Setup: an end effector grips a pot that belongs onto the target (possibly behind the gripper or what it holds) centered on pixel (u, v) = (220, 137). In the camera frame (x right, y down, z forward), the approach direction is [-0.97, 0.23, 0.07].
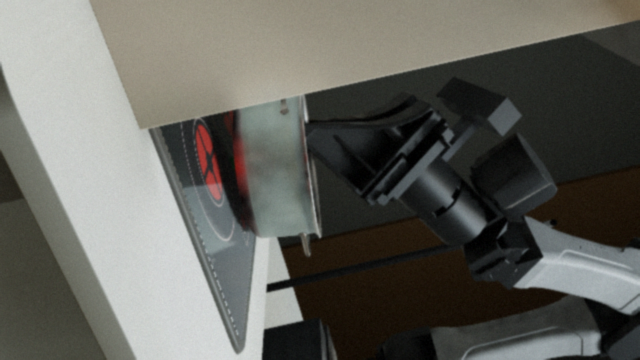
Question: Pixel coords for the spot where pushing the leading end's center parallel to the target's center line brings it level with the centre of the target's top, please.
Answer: (233, 171)
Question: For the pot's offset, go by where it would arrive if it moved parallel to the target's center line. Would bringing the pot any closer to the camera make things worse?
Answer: No
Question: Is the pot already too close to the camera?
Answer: No
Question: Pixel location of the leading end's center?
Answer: (244, 168)
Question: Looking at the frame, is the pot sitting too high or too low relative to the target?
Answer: Too low
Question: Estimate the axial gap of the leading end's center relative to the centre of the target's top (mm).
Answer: 9.0 mm
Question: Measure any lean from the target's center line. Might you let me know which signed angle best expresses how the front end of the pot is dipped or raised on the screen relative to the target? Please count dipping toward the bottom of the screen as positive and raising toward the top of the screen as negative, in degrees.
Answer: -6°
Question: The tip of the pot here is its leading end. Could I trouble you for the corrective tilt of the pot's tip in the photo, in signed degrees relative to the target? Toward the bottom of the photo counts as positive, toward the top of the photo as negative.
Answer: +6°
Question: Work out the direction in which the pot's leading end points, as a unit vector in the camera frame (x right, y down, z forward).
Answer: [-0.99, 0.12, 0.03]
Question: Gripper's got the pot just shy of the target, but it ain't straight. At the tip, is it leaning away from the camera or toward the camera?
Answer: Toward
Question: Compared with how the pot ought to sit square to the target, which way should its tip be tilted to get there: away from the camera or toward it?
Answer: Away from the camera
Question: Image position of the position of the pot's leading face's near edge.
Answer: (234, 173)
